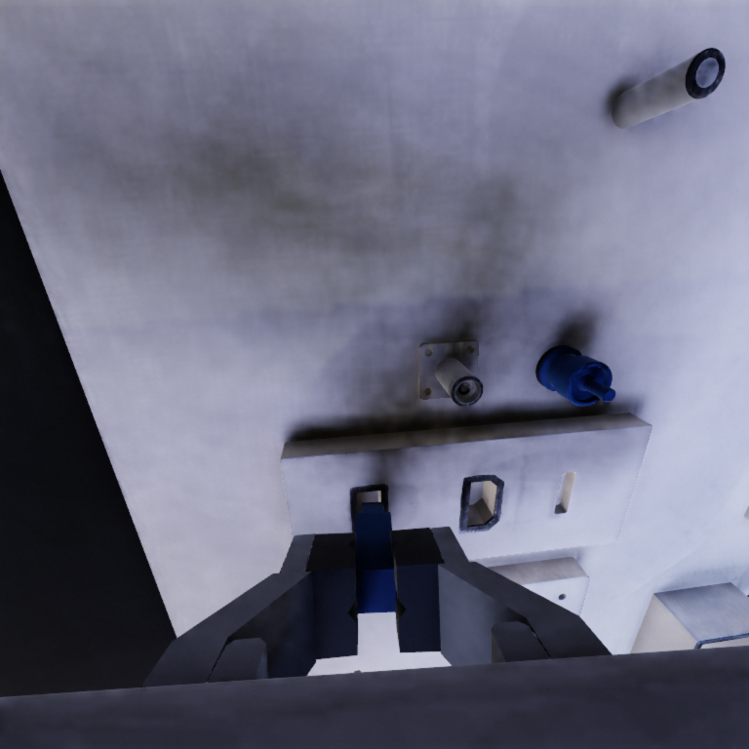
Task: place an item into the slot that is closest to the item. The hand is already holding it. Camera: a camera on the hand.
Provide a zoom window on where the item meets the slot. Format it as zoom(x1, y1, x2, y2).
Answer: zoom(300, 440, 530, 670)
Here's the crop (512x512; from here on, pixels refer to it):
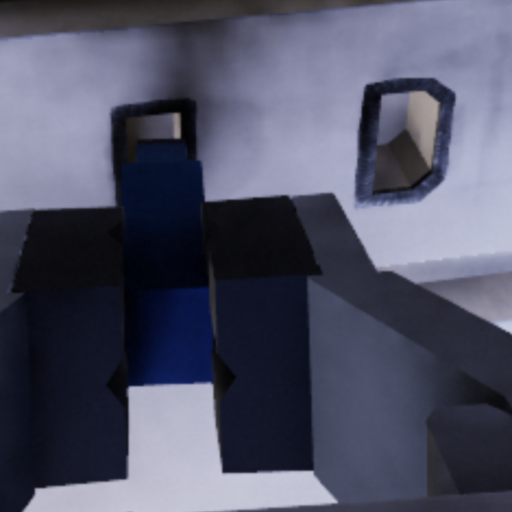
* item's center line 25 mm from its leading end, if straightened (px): (188, 398)
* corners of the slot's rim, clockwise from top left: (124, 117), (180, 111), (183, 217), (131, 223)
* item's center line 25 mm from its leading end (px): (167, 327)
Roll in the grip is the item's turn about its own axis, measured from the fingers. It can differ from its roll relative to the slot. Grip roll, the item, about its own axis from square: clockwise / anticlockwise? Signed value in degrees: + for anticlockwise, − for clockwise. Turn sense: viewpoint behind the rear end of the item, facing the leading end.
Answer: -1
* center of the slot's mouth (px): (155, 169)
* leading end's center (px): (162, 206)
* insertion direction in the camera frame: [-0.11, -0.36, 0.93]
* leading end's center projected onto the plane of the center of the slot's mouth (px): (157, 168)
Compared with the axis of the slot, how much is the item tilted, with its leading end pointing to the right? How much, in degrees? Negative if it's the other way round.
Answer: 3
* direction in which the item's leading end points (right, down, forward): [-0.02, -0.02, 1.00]
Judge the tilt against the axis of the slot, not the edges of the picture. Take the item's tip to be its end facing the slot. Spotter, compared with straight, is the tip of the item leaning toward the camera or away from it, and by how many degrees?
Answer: Away from the camera, 20°
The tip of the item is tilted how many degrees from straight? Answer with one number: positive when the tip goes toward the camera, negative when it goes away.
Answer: -20°
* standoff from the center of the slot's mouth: 6.8 mm
